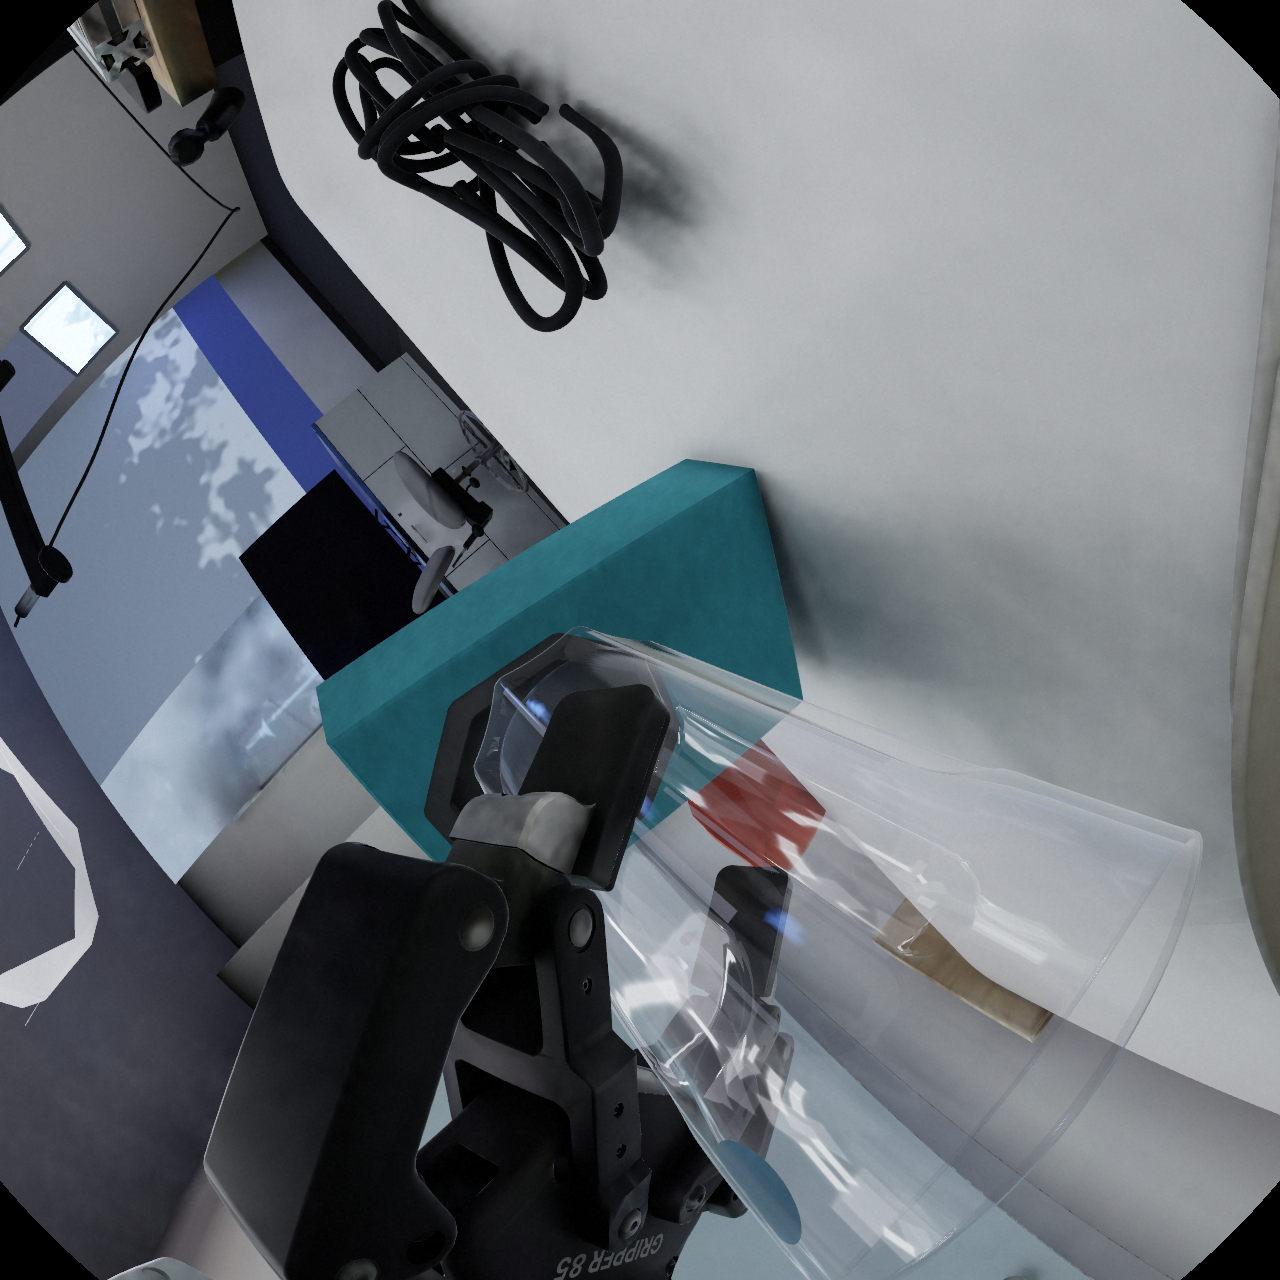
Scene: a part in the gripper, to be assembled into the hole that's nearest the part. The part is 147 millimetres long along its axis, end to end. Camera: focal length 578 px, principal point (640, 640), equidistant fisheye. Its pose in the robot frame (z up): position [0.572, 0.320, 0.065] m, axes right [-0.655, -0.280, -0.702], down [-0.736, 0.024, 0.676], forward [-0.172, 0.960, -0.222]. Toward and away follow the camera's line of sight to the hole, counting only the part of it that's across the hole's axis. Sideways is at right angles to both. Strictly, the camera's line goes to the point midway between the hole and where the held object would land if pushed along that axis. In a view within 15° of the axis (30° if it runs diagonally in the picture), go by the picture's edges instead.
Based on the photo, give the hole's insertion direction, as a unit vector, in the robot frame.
[0.47, 0.88, 0.00]

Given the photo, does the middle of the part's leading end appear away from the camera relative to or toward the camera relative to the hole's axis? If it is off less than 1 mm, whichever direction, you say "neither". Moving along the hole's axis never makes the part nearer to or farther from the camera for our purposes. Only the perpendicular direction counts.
Toward

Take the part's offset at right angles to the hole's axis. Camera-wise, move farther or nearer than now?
Farther

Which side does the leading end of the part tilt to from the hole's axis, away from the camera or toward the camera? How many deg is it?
Away, 2°

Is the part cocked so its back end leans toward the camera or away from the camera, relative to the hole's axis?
Toward

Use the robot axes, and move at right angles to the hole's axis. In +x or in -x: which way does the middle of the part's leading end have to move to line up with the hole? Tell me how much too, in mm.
-x, 6.9 mm

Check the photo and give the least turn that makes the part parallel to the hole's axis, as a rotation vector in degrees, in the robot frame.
[-1, 0, -2]

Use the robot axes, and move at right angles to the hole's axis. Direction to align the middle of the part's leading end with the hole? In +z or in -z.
+z

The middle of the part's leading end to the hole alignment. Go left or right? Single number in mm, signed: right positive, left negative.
-11.4

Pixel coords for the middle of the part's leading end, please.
(581, 734)

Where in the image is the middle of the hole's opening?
(563, 769)

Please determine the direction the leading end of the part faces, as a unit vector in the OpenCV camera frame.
[-0.55, -0.29, 0.78]

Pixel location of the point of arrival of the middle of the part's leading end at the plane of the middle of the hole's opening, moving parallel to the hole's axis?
(576, 730)

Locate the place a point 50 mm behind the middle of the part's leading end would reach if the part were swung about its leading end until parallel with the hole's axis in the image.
(683, 827)
